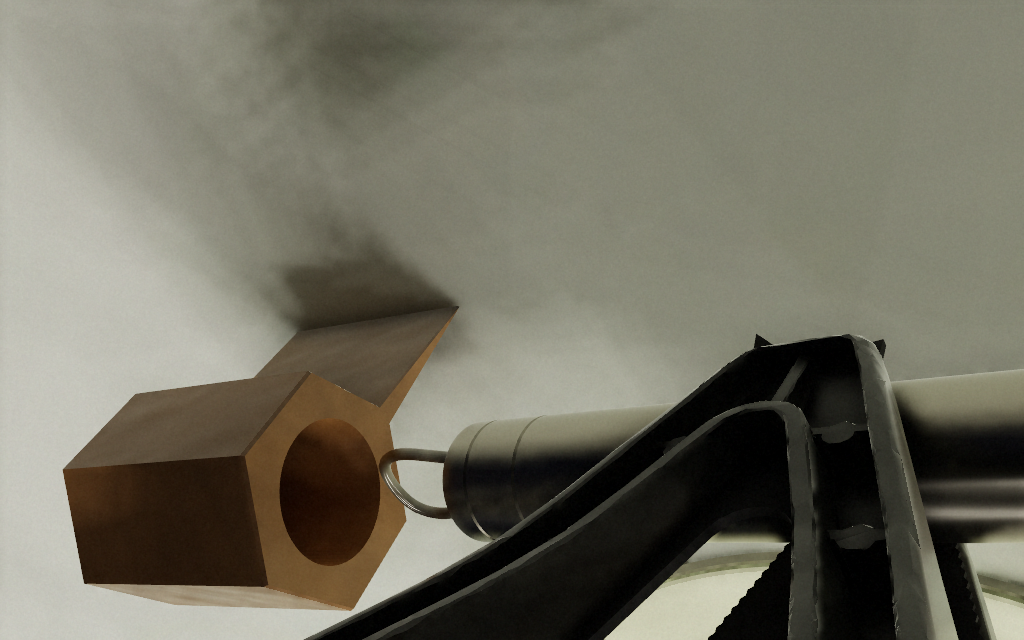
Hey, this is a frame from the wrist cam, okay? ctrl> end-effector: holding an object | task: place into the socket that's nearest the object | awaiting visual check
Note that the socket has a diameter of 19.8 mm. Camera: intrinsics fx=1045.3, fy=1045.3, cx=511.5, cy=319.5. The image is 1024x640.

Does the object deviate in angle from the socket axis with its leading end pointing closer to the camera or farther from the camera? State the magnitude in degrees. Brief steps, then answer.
If it were straight, the object would be seen about 50° from end-on
It's seen about 43° from end-on
Its rear end leans 50 - 43 = 7° closer to the camera, so its leading end points farther from the camera
So: 7 degrees farther
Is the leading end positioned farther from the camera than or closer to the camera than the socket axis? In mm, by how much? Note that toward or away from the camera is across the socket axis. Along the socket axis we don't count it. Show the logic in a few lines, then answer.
Leading end at x=389, y=485, socket at x=332, y=491
Gap along the axis ≈ 5.0 mm
Pushed straight in, it lands at x=362, y=487
Its miss has a component of 29.5 px farther from the camera
Scale that way ≈ 4.92 px/mm
Offset = 29.5 / 4.92 = 6.0 mm
So: 6.0 mm farther
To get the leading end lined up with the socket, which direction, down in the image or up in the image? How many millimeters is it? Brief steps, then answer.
Leading end at x=389, y=485, socket at x=332, y=491
Gap along the axis ≈ 5.0 mm
Pushed straight in, it lands at x=362, y=487
Its miss has a component of 2.5 px up in the image
Scale that way ≈ 7.34 px/mm
Offset = 2.5 / 7.34 = 0.3 mm
So: 0.3 mm down
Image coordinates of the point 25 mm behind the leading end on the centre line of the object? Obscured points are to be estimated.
x=530, y=478
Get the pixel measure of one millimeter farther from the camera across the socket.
5.1
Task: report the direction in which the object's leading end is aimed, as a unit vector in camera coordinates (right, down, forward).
[-0.76, 0.14, 0.63]
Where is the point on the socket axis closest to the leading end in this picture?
x=360, y=489
